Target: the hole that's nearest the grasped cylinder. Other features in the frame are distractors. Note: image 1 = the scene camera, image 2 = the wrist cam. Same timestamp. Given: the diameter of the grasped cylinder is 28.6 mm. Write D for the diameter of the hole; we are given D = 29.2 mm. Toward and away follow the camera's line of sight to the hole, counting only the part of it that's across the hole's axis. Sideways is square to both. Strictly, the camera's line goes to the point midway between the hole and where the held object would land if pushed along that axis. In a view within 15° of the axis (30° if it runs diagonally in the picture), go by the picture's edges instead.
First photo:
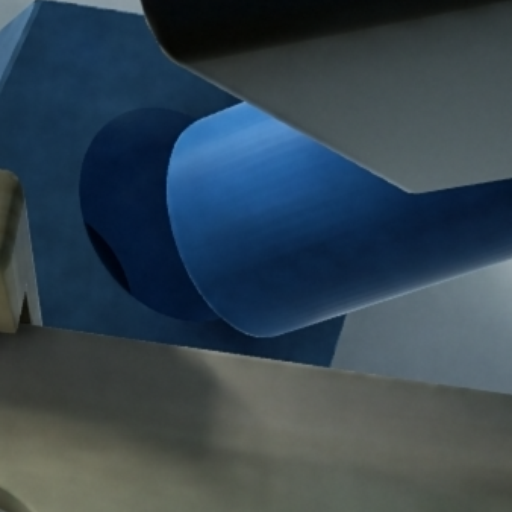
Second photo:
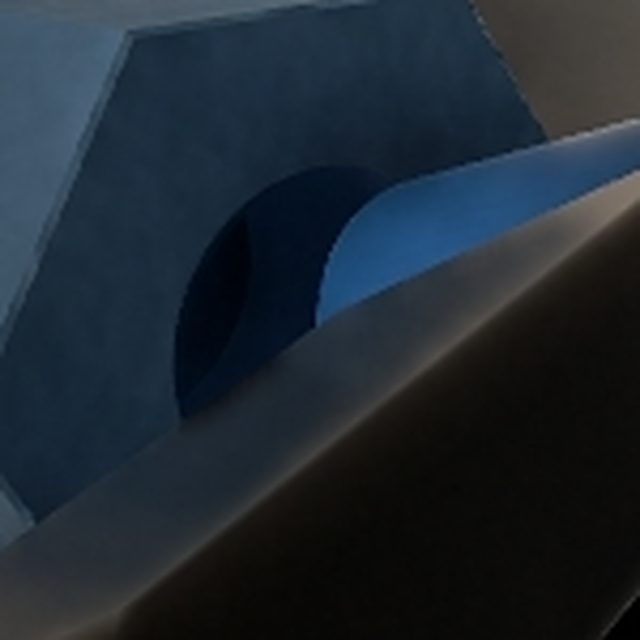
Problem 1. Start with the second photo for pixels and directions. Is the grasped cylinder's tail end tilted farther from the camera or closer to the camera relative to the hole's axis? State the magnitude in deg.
Farther, 2 degrees

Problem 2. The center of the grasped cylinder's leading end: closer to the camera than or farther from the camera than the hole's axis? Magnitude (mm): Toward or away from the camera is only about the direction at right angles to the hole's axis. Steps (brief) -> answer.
The second photo: leading end at [438, 349], hole at [325, 337]
The first photo: leading end at [232, 229], hole at [177, 212]
Let g be the gap along the axis, d the offset away from the second photo's camera, and s the offset downward in the second photo
s ≈ -1.6 mm
In the second photo it looks 9.2 mm out along the axis: 0.59 g + 0.81 d = 9.2
In the first photo it looks 4.7 mm out along the axis: 0.64 g - 0.33 d - 0.69 s = 4.7
Solving: g = 8.3 mm, d = 5.3 mm
So: Farther, 5.3 mm

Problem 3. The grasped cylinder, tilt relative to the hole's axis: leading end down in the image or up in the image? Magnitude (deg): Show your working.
Leading end at [438, 349]
10 mm back along its center line: [523, 331]
If it were straight, that would be at [512, 370]
The difference has a component of 40.8 px up in the image
At about 12.53 px/mm, that's 40.8 / 12.53 = 3.3 mm
Its tail end leans asin(3.3 / 10) = 19° that way, so its leading end points down in the image
So: Down, 19 degrees

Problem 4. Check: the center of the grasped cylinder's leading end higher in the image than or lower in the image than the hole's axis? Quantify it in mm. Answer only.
Higher, 1.6 mm

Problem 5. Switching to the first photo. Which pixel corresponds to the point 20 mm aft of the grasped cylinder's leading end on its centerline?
[365, 181]

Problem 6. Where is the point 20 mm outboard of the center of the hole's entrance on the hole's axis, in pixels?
[267, 155]

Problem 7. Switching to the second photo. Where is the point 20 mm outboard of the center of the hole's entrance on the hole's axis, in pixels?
[470, 379]

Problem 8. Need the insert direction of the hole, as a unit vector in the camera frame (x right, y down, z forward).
[-0.71, -0.05, 0.70]

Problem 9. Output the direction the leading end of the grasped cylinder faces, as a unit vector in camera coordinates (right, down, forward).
[-0.78, 0.25, 0.57]

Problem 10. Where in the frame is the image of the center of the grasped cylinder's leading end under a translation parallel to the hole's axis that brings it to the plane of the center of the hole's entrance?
[379, 333]

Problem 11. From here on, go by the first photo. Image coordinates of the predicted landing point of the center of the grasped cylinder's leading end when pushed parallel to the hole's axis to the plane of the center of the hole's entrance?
[196, 251]

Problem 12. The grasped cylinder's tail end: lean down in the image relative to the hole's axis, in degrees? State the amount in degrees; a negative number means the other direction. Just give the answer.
10
